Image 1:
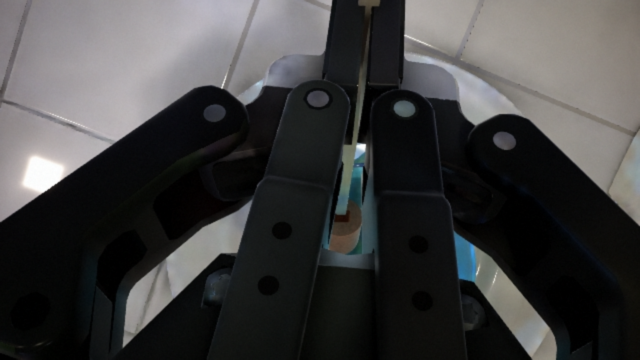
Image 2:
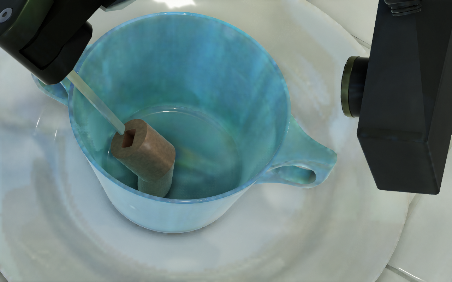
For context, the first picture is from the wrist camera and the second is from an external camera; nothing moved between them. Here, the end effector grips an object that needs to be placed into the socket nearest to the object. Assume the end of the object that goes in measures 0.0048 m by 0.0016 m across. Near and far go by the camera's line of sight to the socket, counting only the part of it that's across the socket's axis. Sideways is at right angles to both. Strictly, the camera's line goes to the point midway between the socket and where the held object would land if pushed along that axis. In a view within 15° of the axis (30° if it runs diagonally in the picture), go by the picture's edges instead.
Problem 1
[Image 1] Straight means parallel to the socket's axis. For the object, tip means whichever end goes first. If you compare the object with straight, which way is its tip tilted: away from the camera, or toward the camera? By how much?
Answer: Away from the camera, 9 degrees

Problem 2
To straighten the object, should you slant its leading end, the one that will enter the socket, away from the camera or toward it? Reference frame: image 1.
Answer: toward

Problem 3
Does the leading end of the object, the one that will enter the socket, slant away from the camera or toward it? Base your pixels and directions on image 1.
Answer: away

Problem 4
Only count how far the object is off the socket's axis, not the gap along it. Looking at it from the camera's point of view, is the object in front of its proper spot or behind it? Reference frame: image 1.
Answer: front
